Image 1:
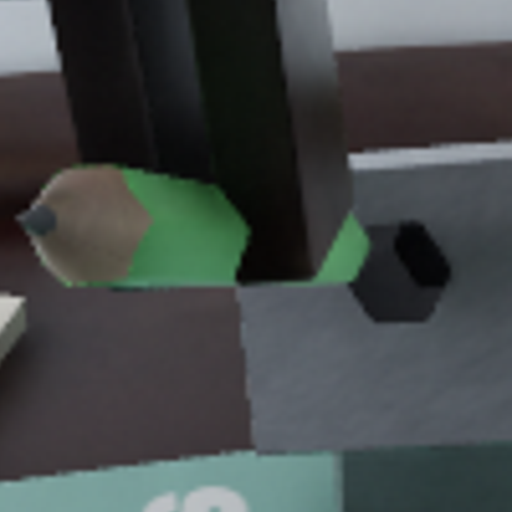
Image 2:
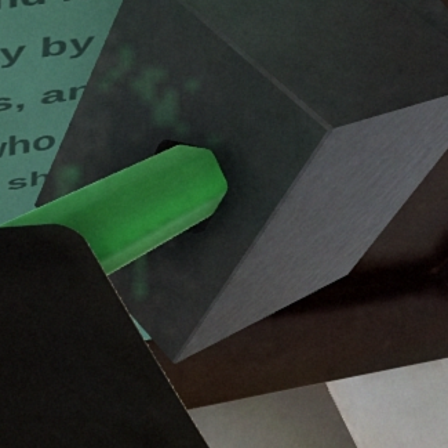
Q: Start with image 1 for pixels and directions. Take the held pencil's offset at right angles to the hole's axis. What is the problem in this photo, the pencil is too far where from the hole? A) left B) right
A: A
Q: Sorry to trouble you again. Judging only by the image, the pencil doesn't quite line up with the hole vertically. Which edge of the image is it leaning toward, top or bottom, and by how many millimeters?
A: Top, 3.4 mm
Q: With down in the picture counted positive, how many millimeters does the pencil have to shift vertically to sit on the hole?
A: 3.4 mm
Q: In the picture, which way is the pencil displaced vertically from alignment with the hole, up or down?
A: Up
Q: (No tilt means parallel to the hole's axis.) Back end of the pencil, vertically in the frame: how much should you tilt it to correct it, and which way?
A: 7°, down
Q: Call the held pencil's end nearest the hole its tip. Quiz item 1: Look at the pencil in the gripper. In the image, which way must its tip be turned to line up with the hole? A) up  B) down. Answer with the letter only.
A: A
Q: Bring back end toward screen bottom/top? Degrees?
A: Toward screen bottom, 7°
